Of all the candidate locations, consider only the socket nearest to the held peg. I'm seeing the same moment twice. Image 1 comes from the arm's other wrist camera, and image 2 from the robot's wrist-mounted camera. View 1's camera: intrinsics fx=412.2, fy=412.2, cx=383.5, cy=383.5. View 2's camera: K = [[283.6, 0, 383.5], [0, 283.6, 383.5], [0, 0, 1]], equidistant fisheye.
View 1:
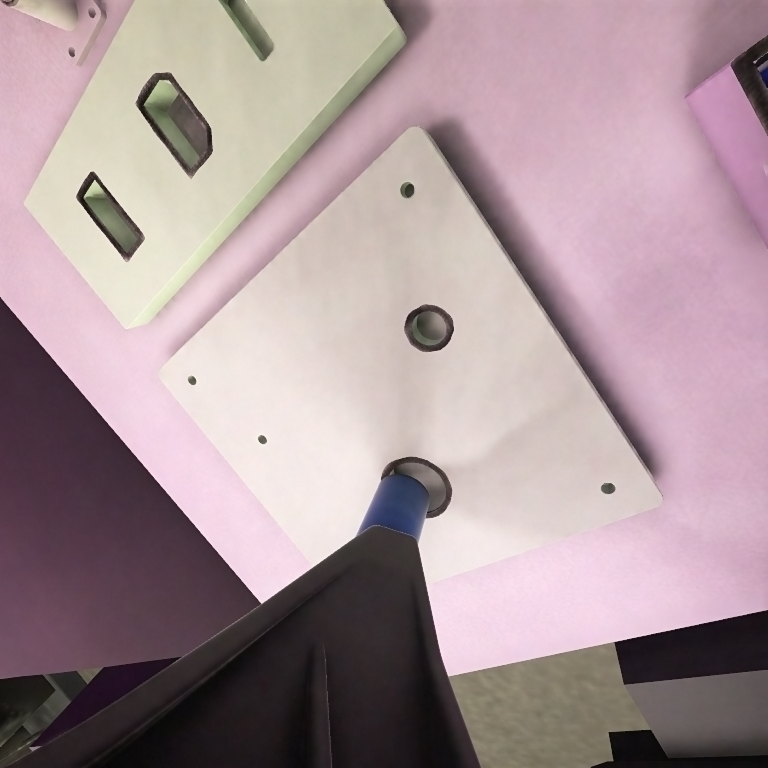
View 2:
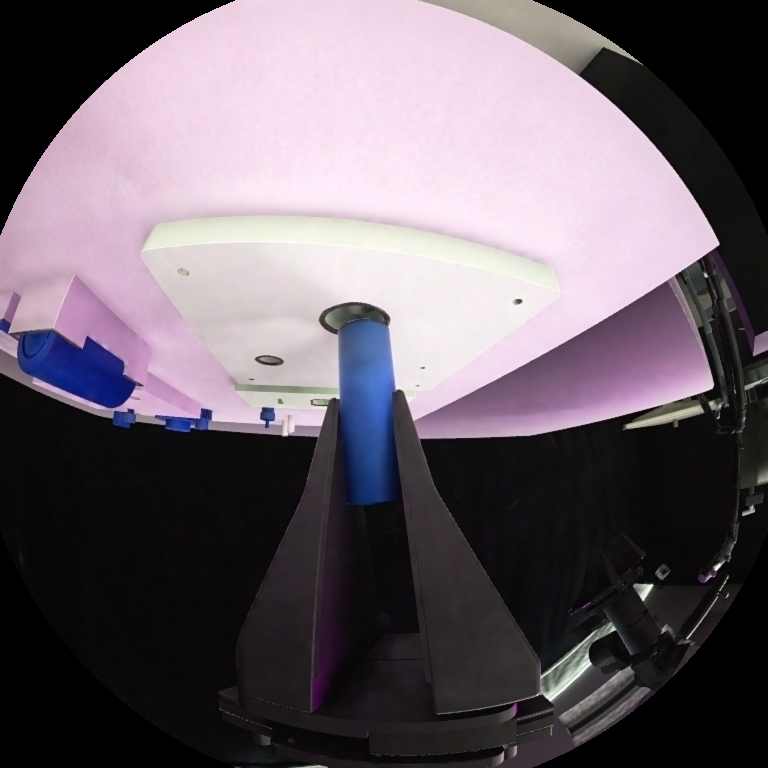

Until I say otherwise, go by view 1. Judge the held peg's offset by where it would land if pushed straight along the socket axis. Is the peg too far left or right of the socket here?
left
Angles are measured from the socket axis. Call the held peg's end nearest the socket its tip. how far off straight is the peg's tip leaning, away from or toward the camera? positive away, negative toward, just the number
-4.7°
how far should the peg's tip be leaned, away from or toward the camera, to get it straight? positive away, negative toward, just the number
+4.7°
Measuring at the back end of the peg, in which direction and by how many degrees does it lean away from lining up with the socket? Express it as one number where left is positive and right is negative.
-1.9°
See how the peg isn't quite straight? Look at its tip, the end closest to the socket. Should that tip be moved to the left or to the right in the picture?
Right
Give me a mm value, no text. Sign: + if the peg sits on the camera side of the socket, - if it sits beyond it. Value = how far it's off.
-1.7
